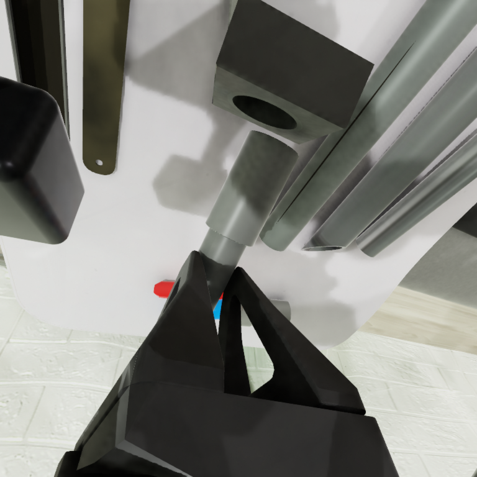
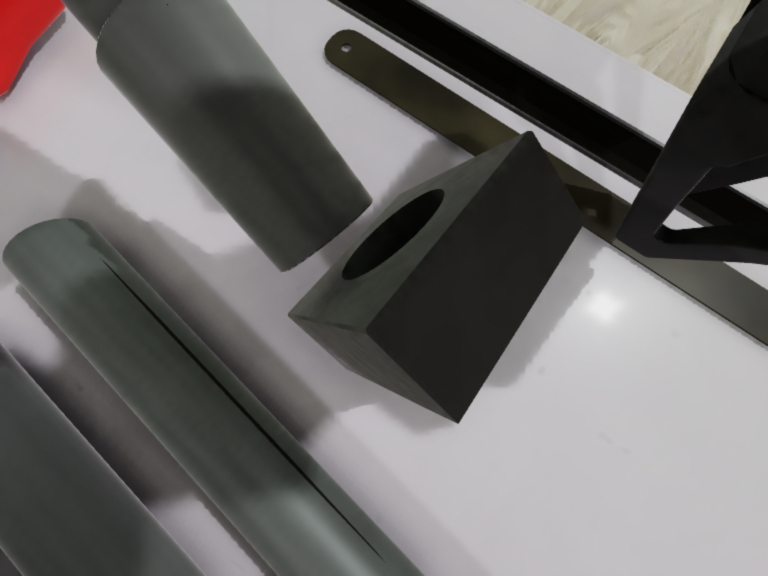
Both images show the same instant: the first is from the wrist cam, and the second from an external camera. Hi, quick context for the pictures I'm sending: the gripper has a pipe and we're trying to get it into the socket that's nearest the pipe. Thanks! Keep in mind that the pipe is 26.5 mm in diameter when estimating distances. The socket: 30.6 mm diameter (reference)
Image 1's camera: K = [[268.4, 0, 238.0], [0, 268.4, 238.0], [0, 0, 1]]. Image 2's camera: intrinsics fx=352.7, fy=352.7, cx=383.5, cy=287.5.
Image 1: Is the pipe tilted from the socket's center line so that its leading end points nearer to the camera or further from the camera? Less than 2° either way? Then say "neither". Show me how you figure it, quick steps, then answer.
If it were straight, the pipe would be seen about 79° from end-on
It's seen about 78° from end-on
Its back end leans 79 - 78 = 1° nearer to the camera, so its leading end points further from the camera
So: neither
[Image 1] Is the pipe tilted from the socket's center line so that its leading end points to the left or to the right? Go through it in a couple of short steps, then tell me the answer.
Leading end at (273, 144)
50 mm back along its center line: (227, 237)
If it were straight, that would be at (235, 240)
The difference has a component of 8.1 px to the left
At about 1.99 px/mm, that's 8.1 / 1.99 = 4.1 mm
Its back end leans asin(4.1 / 50) = 5° that way, so its leading end points to the right
So: right
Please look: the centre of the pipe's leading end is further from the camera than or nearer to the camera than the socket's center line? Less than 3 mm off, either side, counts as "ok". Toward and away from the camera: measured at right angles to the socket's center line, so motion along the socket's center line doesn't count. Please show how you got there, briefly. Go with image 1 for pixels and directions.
Image 1: leading end at (273, 144), socket at (264, 113)
Image 2: leading end at (327, 235), socket at (390, 233)
Let g be the gap along the axis, d the offset away from image 1's camera, and s the offset to the right in image 1
s ≈ 9.2 mm
In image 1 it looks 10.6 mm out along the axis: 0.96 g + 0.27 d - 0.01 s = 10.6
In image 2 it looks -11.2 mm across the axis (right is positive): -0.6 d - 0.8 s = -11.2
Solving: g = 9.3 mm, d = 6.4 mm
So: further
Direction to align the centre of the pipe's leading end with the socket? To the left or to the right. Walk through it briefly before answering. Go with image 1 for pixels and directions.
Leading end at (273, 144), socket at (264, 113)
Gap along the axis ≈ 9.3 mm
Pushed straight in, it lands at (281, 125)
Its miss has a component of 20.2 px to the right
Scale that way ≈ 2.2 px/mm
Offset = 20.2 / 2.2 = 9.2 mm
So: left
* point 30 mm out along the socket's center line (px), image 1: (239, 178)
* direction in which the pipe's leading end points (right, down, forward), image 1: [0.45, -0.88, -0.15]
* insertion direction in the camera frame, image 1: [0.37, -0.91, -0.16]
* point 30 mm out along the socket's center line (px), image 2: (297, 125)
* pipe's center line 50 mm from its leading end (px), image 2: (155, 24)
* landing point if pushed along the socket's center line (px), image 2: (354, 265)
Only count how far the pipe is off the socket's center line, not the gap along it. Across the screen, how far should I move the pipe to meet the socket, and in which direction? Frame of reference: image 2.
11.2 mm to the right
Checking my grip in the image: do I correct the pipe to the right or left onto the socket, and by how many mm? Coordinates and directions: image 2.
Right, 11.2 mm
